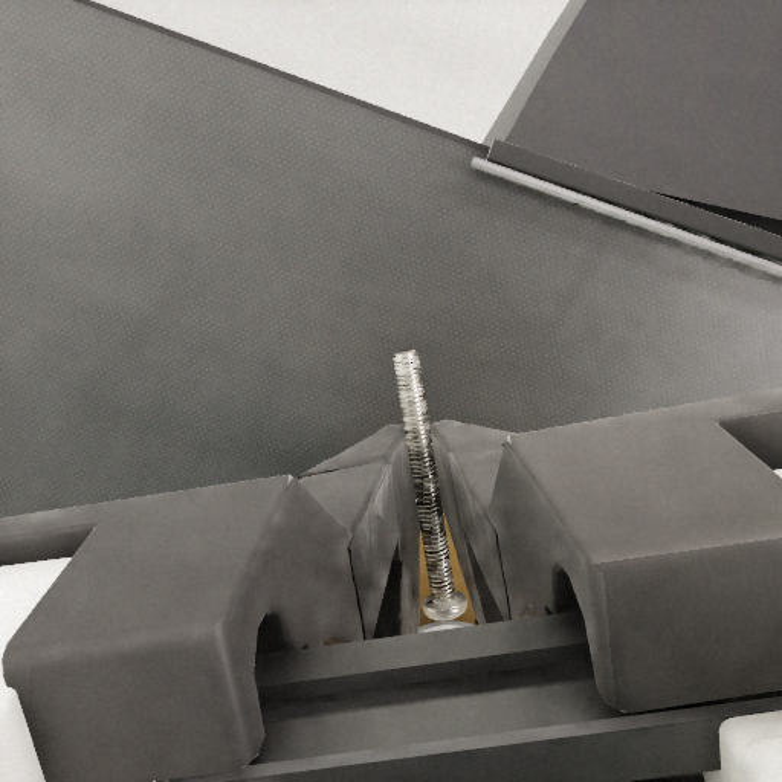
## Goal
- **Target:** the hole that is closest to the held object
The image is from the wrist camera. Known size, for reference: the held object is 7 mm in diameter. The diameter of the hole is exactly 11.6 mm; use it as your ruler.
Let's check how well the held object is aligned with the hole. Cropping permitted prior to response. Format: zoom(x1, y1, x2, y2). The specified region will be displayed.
zoom(270, 380, 610, 720)
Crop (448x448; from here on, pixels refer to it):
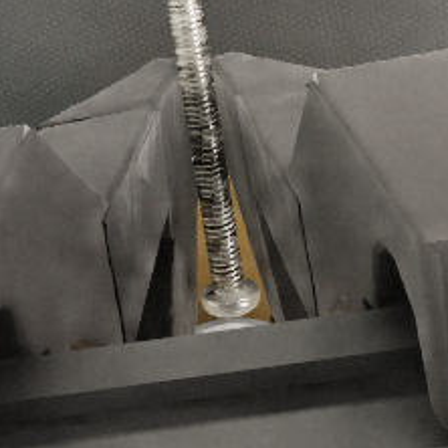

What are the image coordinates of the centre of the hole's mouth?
(233, 349)

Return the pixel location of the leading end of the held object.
(232, 310)

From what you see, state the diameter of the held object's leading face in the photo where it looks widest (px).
58 px

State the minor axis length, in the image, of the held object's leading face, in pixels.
25 px

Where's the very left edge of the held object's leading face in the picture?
(203, 314)

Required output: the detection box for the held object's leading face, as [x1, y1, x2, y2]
[203, 297, 261, 324]

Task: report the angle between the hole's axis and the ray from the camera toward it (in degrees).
58.3 degrees

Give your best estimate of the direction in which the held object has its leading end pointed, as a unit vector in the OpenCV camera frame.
[0.16, 0.98, 0.15]

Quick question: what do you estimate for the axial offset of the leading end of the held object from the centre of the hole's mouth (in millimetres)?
1.8 mm

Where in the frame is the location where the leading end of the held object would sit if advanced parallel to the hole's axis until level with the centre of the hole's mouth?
(233, 323)

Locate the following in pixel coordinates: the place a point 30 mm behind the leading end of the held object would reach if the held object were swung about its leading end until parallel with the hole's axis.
(214, 71)

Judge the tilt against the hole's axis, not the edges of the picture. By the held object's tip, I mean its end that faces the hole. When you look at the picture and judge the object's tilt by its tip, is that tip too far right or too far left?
The tip is too far right.

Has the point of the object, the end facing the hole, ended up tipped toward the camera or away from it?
Toward the camera

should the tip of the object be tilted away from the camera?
yes

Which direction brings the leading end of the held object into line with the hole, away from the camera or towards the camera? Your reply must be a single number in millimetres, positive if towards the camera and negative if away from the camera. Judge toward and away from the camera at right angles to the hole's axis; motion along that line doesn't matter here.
5.6
